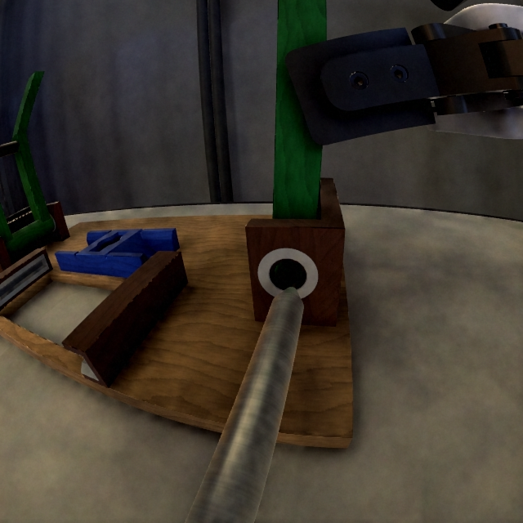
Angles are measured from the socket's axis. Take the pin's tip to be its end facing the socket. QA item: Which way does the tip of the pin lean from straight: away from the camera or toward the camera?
The tip leans 3° away from the camera.

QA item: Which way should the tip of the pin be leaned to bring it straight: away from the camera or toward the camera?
The tip should be leaned 3° toward the camera.

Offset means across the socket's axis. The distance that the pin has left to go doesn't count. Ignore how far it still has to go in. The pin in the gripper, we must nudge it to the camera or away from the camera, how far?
Away from the camera, 1.9 mm.

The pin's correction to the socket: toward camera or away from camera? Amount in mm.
Away from camera, 1.9 mm.

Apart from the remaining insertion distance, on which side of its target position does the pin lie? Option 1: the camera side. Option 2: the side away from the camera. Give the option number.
1

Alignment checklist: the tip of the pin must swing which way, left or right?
left

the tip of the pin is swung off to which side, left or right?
right

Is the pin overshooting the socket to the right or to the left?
right

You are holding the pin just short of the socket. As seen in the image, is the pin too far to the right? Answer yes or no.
Yes

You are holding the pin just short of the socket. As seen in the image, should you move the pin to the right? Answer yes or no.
No
